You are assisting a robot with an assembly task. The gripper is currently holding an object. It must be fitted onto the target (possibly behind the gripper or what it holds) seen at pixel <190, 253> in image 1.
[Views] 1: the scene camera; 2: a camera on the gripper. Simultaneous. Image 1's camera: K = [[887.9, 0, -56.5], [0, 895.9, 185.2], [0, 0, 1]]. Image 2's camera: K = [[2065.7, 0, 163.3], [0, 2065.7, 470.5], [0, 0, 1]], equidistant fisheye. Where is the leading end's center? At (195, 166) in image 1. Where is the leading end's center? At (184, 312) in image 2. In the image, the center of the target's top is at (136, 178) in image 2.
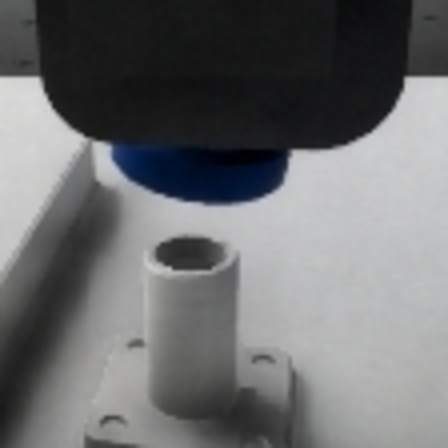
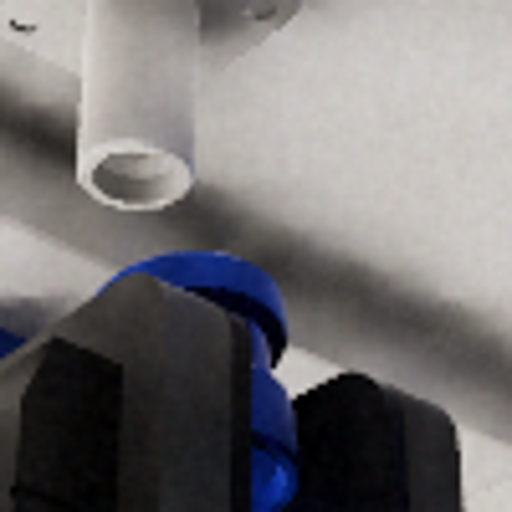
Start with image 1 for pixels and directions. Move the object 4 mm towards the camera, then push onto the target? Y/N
No. That move goes the wrong way. Tilt the object's back end 9 degrees left, pivoting on its leading end. Move the object 4 mm away from the camera. Then slide it straight on.
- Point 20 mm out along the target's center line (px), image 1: (188, 31)
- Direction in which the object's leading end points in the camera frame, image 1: [-0.03, 0.89, 0.46]
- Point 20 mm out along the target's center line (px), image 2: (127, 427)
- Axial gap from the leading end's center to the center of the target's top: 10 mm
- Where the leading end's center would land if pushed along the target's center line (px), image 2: (187, 192)
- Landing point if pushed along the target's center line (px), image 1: (195, 275)
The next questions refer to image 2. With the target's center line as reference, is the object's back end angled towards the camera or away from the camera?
Towards
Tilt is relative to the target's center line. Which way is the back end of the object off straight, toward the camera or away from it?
Toward the camera, by 7°.
